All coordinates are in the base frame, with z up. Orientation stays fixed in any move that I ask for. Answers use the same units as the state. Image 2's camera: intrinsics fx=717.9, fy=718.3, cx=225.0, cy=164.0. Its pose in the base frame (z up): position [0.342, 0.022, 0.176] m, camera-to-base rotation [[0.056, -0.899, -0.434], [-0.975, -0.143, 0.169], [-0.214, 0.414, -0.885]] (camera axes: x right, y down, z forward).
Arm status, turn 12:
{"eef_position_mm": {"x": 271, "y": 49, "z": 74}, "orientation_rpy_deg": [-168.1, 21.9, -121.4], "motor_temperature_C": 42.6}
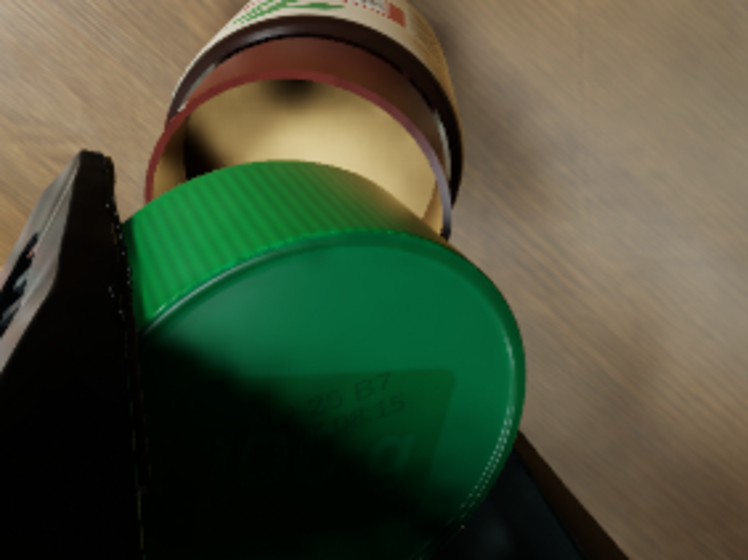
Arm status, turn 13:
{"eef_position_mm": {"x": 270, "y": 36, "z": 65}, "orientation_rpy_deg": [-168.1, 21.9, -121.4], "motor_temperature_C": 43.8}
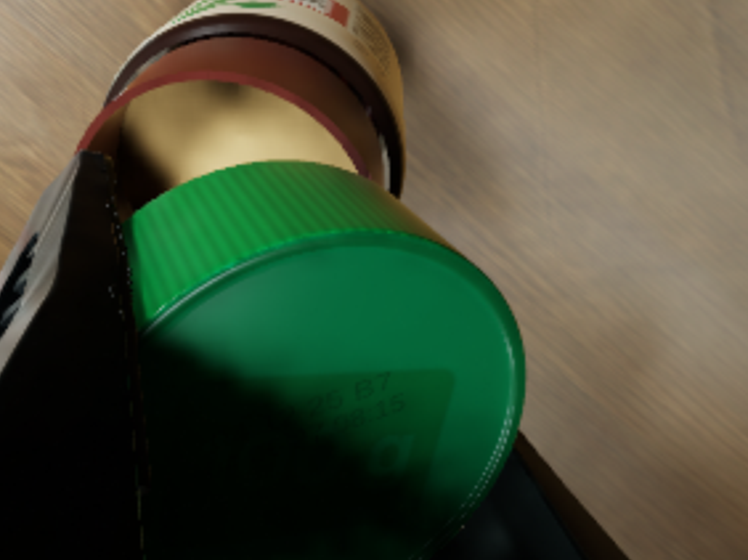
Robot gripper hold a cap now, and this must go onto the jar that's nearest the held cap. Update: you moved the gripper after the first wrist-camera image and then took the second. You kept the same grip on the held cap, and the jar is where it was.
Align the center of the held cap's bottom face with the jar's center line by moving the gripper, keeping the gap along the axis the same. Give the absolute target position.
{"x": 282, "y": 48, "z": 65}

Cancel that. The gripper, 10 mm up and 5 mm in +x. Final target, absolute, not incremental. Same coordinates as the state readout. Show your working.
Now at {"x": 270, "y": 36, "z": 65}
Move by {"x": 5, "y": 0, "z": 10}
x: 270 + 5 = 275
y: 36 + 0 = 36
z: 65 + 10 = 75
Answer: {"x": 275, "y": 36, "z": 75}
